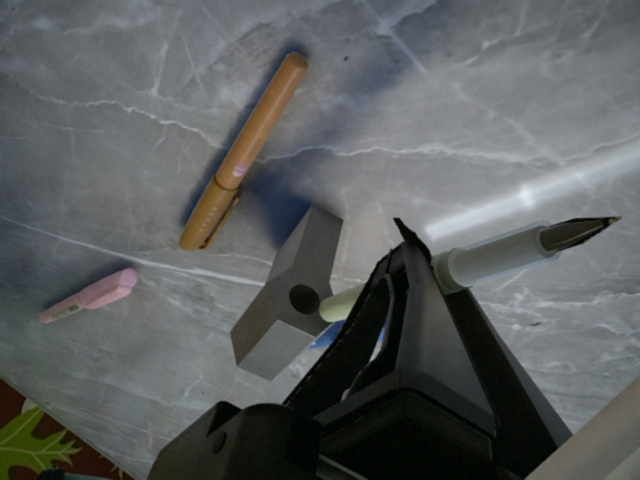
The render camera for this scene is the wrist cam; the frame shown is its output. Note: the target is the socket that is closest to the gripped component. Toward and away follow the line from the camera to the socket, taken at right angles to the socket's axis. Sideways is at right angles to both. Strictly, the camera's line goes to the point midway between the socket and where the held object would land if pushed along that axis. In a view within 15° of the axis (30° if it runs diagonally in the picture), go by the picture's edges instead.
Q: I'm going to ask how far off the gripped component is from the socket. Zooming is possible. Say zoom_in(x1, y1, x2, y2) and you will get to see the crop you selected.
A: zoom_in(270, 250, 410, 390)
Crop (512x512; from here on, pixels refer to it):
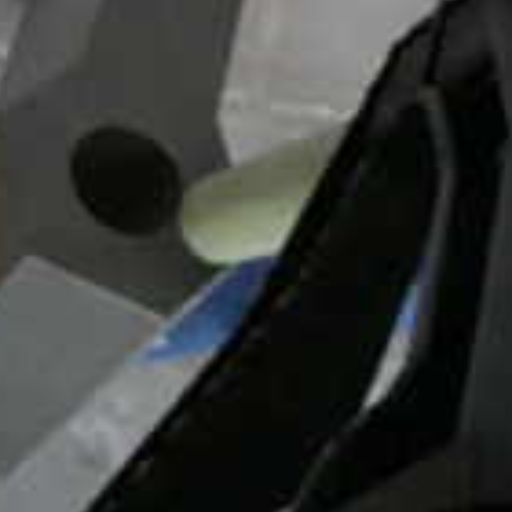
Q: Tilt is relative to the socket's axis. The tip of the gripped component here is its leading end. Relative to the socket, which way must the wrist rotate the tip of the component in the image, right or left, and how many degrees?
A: Right, 12 degrees
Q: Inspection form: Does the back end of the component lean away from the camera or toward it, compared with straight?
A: The back end leans 15° toward the camera.
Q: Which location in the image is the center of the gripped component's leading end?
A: (211, 222)
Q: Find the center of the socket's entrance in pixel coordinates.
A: (126, 180)
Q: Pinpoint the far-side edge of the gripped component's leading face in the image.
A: (238, 196)
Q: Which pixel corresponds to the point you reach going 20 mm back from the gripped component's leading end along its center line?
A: (300, 193)
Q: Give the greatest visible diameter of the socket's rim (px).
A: 125 px
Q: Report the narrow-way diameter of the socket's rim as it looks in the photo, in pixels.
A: 96 px
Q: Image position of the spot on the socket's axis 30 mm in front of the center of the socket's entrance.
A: (250, 41)
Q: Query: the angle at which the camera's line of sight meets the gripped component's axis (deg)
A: 29°
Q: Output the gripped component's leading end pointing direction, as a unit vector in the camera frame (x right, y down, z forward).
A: [-0.45, 0.26, 0.85]
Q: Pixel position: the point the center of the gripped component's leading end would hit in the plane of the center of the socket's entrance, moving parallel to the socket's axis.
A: (191, 242)
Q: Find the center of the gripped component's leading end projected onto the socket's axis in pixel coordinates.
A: (145, 159)
